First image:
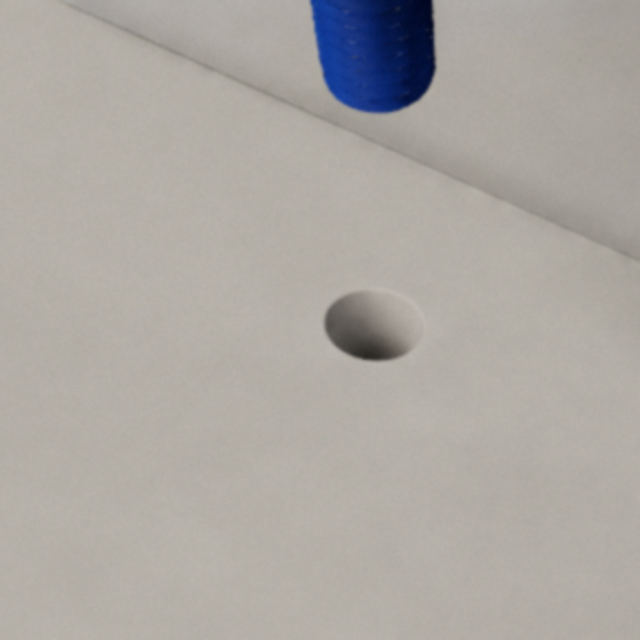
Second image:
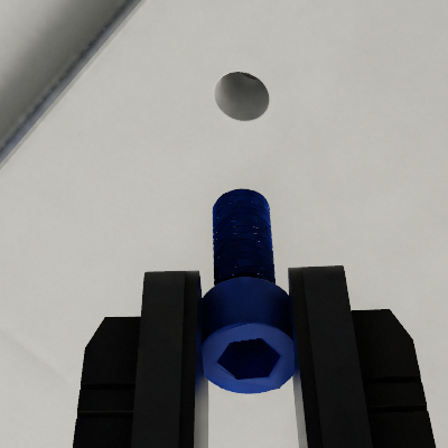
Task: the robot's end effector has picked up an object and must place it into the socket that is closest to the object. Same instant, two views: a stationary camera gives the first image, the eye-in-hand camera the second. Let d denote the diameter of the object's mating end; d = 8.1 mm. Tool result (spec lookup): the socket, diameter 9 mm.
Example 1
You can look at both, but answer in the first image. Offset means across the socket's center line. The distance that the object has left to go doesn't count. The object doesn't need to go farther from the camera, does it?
Yes, it does.
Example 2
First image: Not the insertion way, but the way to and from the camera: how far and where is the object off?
5.9 mm too close to the camera
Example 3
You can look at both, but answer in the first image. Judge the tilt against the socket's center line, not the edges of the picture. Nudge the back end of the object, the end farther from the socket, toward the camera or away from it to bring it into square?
Away from it
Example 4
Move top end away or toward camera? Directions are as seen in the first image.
away
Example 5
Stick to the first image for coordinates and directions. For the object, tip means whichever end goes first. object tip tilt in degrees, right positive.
4
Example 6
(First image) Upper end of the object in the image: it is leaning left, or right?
left
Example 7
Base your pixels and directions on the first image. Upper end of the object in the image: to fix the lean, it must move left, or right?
right
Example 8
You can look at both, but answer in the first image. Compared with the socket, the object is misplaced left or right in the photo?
Right
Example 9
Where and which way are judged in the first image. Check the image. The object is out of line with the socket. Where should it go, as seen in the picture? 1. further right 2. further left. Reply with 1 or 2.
2
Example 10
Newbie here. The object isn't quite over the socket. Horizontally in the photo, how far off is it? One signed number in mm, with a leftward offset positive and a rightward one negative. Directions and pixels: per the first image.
-0.6 mm
